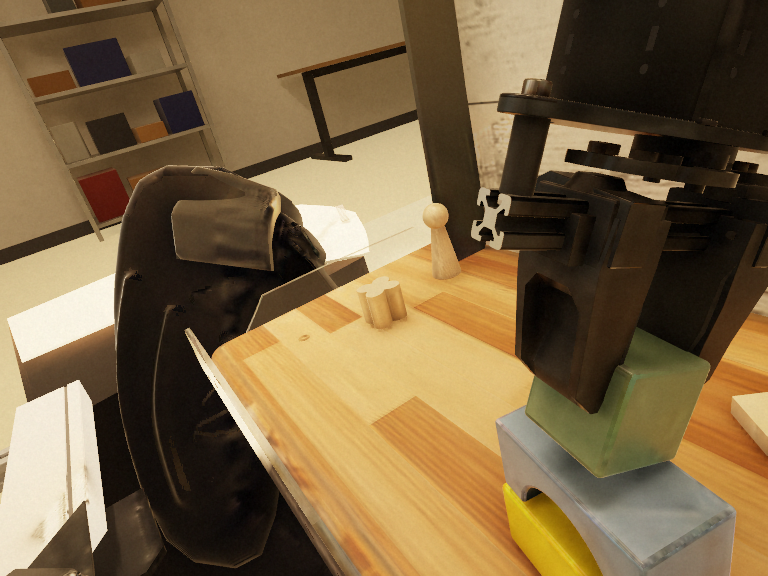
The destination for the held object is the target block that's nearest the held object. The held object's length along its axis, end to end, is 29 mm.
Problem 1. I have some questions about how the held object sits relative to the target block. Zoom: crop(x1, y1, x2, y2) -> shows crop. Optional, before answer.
crop(338, 146, 768, 576)
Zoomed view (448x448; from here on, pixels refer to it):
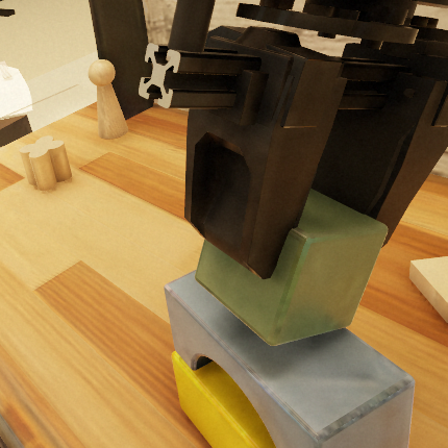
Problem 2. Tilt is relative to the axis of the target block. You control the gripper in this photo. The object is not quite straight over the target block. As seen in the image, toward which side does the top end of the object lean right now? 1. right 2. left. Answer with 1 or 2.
1
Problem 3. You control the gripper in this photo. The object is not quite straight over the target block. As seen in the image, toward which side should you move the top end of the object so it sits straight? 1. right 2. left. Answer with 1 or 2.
2
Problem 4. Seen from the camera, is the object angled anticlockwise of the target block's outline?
Yes
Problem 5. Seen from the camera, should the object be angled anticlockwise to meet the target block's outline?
No
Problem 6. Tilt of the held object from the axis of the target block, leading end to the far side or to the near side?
Near side
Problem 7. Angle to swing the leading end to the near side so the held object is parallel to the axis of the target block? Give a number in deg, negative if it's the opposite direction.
-13
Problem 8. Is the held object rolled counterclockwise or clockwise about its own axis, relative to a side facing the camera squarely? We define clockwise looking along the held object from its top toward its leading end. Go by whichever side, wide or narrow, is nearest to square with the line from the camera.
Clockwise
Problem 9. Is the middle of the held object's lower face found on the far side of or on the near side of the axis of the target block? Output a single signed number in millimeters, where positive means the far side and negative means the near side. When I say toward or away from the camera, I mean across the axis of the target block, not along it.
0
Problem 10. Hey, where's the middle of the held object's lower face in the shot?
[268, 303]
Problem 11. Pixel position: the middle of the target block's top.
[269, 323]
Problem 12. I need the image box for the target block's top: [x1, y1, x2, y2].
[161, 246, 418, 441]
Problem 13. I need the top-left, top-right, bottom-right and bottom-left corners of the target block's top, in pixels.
[161, 284], [237, 246], [418, 377], [317, 441]
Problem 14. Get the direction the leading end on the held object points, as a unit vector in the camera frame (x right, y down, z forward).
[-0.13, 0.94, 0.33]
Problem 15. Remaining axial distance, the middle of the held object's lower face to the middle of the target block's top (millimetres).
7 mm
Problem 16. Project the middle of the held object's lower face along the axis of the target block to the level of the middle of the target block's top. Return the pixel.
[269, 323]
